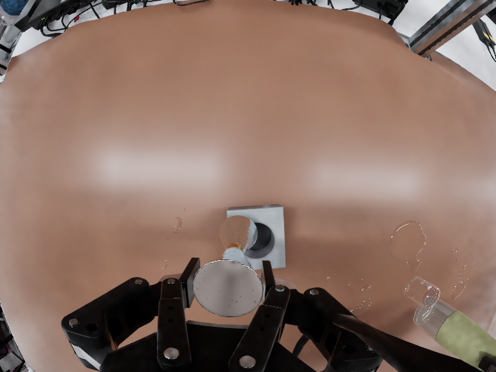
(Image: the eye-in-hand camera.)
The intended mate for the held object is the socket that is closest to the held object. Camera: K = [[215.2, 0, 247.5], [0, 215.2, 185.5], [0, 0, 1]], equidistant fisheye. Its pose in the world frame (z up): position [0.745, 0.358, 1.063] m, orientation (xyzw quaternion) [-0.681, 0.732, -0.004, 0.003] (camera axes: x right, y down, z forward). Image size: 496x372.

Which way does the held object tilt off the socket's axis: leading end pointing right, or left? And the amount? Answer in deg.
1° right
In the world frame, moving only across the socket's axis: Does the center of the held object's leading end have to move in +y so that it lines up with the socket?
no
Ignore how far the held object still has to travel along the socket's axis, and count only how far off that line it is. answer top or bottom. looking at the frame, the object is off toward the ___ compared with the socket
top
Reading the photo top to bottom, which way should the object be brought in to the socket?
Toward the bottom
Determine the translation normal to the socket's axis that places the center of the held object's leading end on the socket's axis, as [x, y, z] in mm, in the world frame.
[-12.7, -19.8, 0.0]
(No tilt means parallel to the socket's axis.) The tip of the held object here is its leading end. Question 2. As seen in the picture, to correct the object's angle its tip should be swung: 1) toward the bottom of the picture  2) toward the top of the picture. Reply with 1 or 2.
1
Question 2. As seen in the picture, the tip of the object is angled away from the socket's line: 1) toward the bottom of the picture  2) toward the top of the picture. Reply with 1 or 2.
2
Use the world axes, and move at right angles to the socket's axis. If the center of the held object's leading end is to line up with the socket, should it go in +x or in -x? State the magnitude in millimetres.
12.7 mm -x
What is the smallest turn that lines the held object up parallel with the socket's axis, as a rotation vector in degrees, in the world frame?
[2, 7, 0]
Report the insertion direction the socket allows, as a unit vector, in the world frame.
[0.00, 0.00, -1.00]
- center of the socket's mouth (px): x=256, y=241
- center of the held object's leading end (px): x=238, y=233
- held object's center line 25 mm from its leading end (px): x=236, y=241
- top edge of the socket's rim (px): x=256, y=222
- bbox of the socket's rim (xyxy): [237, 222, 274, 258]
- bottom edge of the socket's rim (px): x=255, y=258
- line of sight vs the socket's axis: 14°
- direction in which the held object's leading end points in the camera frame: [0.02, -0.12, 0.99]
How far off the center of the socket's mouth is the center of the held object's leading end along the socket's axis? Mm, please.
Can't tell exactly when looking along the axis: about 6 to 34 mm. A look from the side would help.
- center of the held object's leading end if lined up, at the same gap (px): x=256, y=243
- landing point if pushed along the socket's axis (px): x=238, y=231
